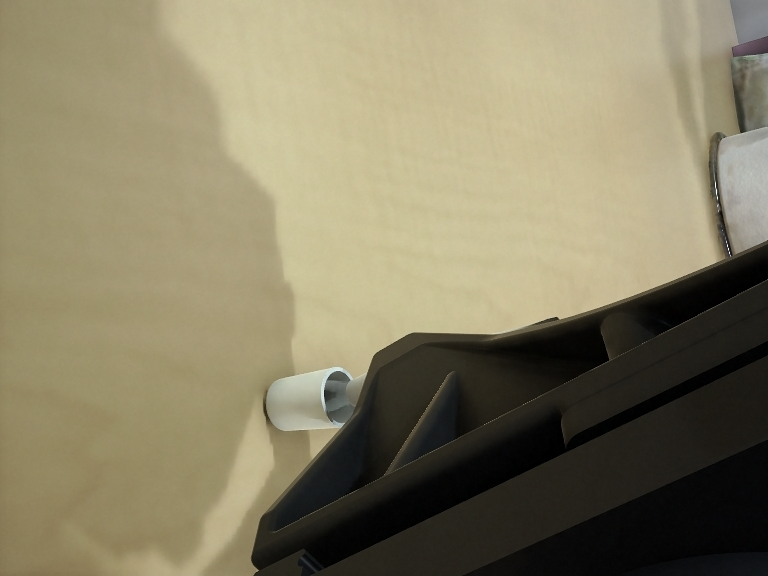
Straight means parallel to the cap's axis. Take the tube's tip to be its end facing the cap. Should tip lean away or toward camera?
toward
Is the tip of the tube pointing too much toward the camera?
No
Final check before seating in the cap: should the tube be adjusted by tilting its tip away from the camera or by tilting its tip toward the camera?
It should be adjusted by tilting its tip 6° toward the camera.
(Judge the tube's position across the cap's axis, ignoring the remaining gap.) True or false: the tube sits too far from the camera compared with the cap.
True
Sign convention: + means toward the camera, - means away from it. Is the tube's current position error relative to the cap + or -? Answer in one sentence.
The error is -.
